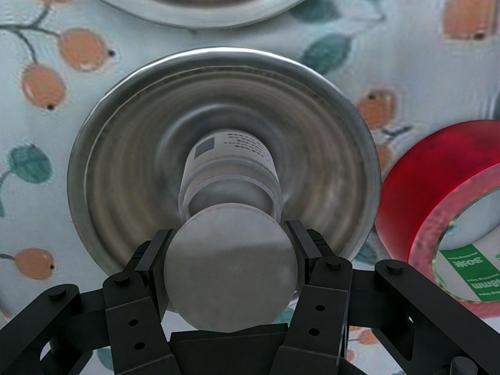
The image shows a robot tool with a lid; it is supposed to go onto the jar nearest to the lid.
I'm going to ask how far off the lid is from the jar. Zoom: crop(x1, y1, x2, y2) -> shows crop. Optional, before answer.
crop(140, 130, 380, 370)
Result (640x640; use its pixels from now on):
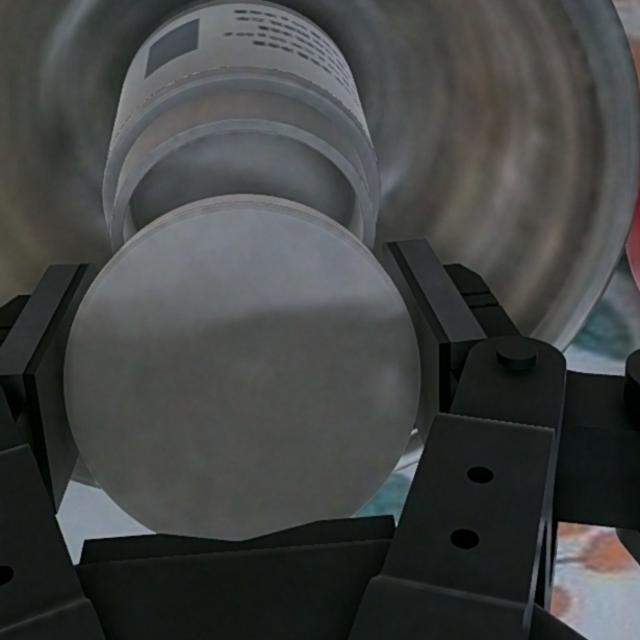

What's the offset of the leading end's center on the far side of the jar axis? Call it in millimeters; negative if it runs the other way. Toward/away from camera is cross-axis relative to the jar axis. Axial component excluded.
12

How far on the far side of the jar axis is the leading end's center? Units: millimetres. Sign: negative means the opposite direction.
12

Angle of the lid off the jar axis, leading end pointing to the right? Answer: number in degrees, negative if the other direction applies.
1

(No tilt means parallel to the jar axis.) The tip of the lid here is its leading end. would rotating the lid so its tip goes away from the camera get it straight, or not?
no

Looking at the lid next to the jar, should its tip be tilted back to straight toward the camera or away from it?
Its tip should be tilted back toward the camera.
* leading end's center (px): x=244, y=358
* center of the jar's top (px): x=244, y=237
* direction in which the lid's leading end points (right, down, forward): [-0.04, -0.05, 1.00]
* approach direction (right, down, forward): [-0.06, -0.48, 0.88]
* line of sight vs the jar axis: 33 degrees
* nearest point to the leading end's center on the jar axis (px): x=246, y=293
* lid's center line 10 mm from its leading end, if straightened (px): x=245, y=404
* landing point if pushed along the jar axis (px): x=242, y=299
